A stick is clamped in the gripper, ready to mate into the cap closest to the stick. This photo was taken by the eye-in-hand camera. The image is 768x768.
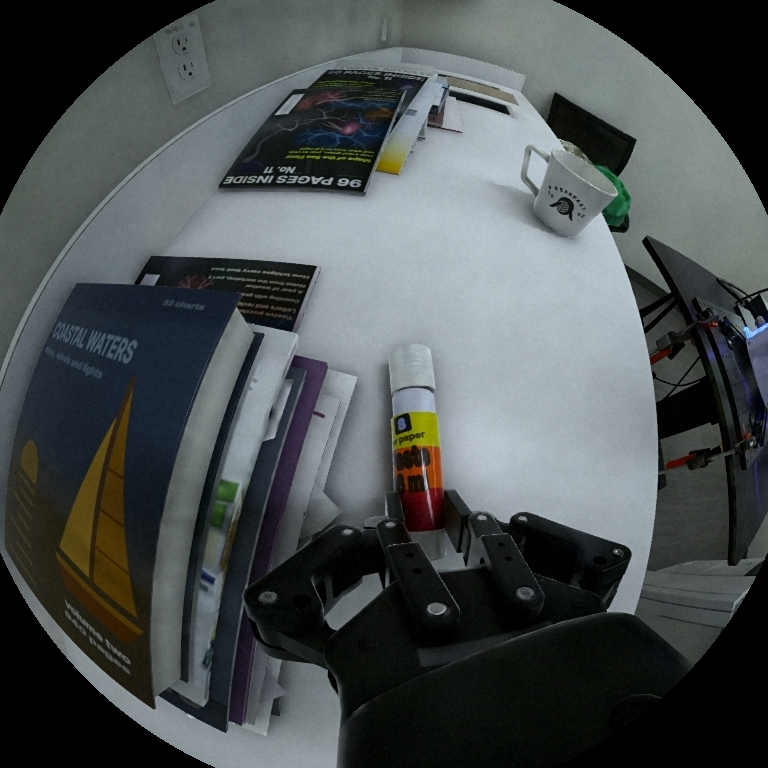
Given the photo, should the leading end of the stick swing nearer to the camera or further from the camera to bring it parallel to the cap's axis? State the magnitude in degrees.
nearer, 3 deg
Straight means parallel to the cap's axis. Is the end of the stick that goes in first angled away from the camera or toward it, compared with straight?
away
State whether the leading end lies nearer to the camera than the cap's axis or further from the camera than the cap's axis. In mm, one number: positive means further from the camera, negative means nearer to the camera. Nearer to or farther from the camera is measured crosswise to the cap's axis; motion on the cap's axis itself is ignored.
-1.5
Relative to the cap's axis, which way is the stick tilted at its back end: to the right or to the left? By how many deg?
left, 1 deg
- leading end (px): (413, 394)
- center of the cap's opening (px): (413, 393)
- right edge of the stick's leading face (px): (431, 393)
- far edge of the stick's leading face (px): (413, 400)
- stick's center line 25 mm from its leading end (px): (415, 432)
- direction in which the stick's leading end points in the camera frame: [-0.03, -0.92, 0.39]
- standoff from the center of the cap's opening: 1.3 mm
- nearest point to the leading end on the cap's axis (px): (413, 395)
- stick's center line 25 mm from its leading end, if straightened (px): (416, 432)
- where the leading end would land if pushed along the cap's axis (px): (412, 392)
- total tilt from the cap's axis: 4 deg
